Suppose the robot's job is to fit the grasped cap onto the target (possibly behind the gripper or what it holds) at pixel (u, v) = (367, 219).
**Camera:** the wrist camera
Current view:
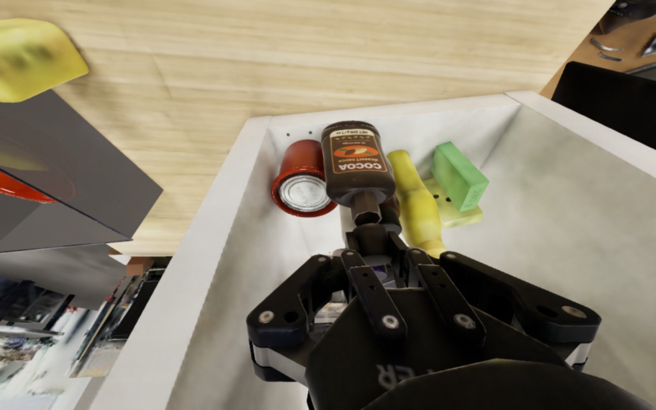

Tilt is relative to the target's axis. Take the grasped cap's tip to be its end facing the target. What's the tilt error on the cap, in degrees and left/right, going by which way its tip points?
3° right

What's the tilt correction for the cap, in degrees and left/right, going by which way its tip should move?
3° left

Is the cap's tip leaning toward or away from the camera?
It's leaning toward the camera.

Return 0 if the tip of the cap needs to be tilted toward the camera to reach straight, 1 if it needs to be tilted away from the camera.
1

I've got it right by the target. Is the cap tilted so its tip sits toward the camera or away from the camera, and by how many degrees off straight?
Tip toward the camera, 5°

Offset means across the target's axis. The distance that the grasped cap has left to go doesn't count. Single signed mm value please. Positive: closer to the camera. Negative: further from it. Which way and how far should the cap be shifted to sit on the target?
9.6

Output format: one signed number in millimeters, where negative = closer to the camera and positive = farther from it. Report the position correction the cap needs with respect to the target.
-9.6

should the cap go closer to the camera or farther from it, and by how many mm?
closer to the camera, 9.6 mm
